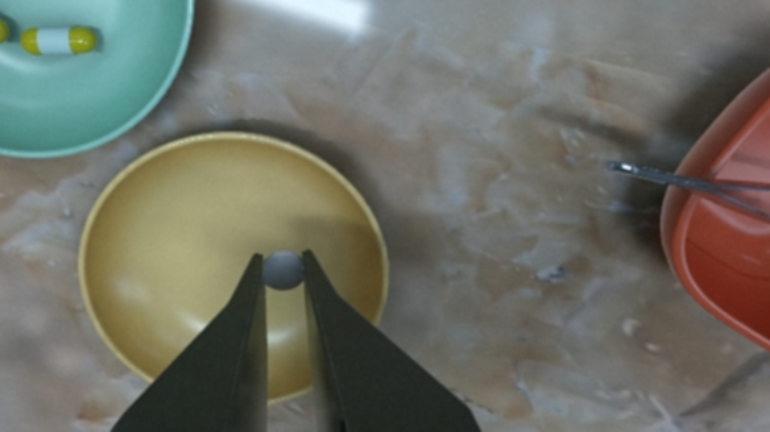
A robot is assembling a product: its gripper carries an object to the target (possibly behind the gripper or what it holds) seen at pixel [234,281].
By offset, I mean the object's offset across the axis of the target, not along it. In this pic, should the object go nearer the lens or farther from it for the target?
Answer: Farther
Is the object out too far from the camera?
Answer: No
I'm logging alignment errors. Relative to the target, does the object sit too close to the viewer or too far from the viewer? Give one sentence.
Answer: It sits too close to the viewer.
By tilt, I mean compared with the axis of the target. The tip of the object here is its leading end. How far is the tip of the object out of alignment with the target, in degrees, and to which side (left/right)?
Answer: 6 degrees, left
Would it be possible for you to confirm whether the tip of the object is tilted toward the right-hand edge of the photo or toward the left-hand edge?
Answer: It is tilted toward the left-hand edge.
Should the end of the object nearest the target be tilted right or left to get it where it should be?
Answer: right
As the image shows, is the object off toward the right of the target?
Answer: Yes
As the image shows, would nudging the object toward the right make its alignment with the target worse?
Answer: Yes
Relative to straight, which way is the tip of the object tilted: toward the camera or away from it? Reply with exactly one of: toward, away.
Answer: toward
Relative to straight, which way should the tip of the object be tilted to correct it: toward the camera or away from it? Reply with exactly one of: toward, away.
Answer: away
